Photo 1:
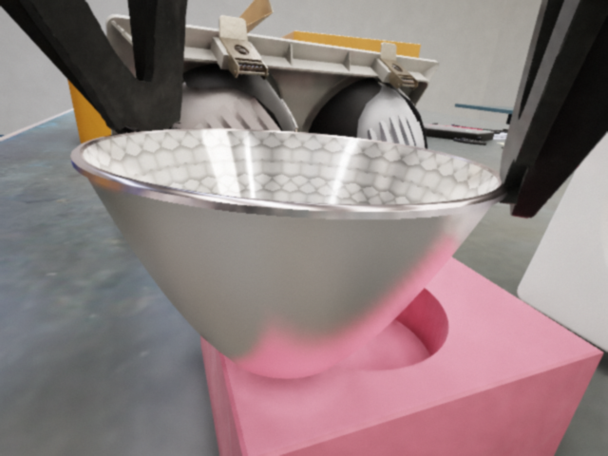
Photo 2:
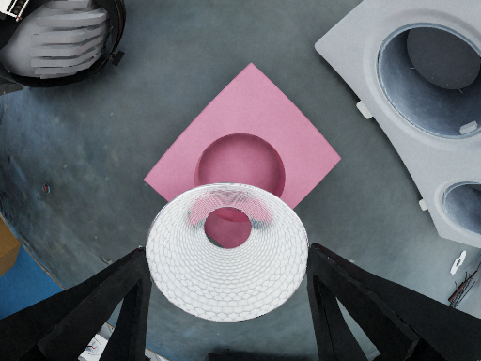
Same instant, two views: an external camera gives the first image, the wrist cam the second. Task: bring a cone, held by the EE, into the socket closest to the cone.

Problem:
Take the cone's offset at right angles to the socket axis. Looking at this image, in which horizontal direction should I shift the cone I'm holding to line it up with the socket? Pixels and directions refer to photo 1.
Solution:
To the right.
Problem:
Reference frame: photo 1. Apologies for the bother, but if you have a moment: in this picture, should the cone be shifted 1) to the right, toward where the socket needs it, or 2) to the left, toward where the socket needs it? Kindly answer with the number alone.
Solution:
1
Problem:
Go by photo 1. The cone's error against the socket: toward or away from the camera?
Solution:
Toward
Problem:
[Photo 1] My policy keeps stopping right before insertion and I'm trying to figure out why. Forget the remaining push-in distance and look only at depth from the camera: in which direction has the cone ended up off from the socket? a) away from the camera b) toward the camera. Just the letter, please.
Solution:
b
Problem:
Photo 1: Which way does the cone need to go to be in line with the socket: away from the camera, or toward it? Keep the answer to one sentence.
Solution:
It needs to go away from the camera.
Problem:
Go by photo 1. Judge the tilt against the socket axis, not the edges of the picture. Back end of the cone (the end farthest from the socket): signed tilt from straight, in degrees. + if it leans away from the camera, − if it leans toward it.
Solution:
2.1°
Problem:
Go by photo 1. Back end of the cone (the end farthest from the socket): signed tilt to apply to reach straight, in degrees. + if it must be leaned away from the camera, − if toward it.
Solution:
-2.1°
